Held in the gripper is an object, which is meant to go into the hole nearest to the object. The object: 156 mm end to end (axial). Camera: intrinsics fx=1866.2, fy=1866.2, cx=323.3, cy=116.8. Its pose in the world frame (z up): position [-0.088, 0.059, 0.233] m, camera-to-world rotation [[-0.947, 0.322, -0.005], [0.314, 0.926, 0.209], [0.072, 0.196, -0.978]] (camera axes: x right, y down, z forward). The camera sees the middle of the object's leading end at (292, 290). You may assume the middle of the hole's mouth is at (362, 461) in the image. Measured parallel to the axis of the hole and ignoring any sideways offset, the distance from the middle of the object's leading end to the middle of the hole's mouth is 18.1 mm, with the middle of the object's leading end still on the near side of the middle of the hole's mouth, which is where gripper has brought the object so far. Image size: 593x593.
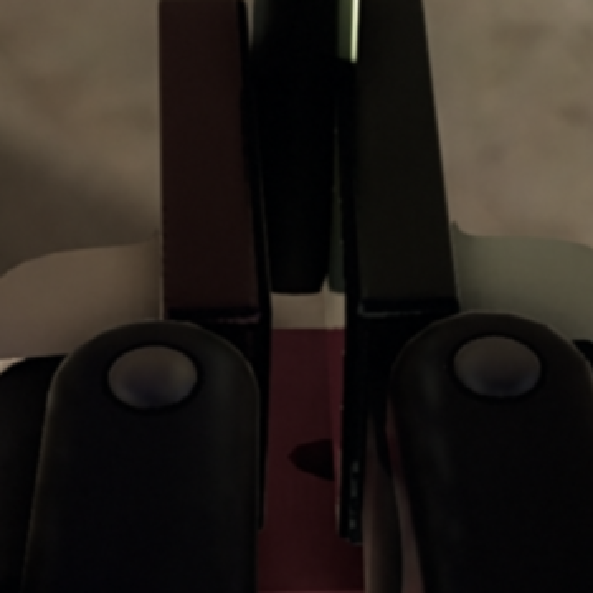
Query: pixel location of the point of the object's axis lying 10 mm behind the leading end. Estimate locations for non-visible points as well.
(297, 185)

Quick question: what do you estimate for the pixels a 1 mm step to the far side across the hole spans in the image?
7.9

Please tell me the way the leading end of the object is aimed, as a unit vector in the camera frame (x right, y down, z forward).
[-0.05, 0.82, 0.57]

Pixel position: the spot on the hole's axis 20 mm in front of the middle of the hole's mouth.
(376, 255)

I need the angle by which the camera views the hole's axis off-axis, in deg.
51°

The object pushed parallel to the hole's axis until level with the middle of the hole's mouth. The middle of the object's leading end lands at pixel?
(283, 478)

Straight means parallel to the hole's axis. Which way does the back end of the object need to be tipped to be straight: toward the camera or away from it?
The back end needs to be tipped away from the camera.

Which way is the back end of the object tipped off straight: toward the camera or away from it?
The back end is tipped toward the camera.

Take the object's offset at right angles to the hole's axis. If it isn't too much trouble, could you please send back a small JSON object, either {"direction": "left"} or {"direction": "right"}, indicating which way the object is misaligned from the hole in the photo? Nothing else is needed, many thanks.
{"direction": "left"}

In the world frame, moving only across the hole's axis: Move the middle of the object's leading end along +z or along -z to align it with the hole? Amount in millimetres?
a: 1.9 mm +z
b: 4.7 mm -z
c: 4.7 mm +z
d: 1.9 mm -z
d

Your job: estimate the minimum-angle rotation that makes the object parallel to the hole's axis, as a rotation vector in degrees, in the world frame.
[6, -2, 0]

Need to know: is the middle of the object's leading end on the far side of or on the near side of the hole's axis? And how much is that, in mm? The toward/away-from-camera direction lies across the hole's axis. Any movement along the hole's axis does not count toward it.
Near side, 2.6 mm

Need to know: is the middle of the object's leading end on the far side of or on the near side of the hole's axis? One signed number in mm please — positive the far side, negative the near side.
-2.6

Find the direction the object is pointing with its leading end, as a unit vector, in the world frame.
[0.31, 0.86, -0.40]

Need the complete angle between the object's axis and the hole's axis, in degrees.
6°
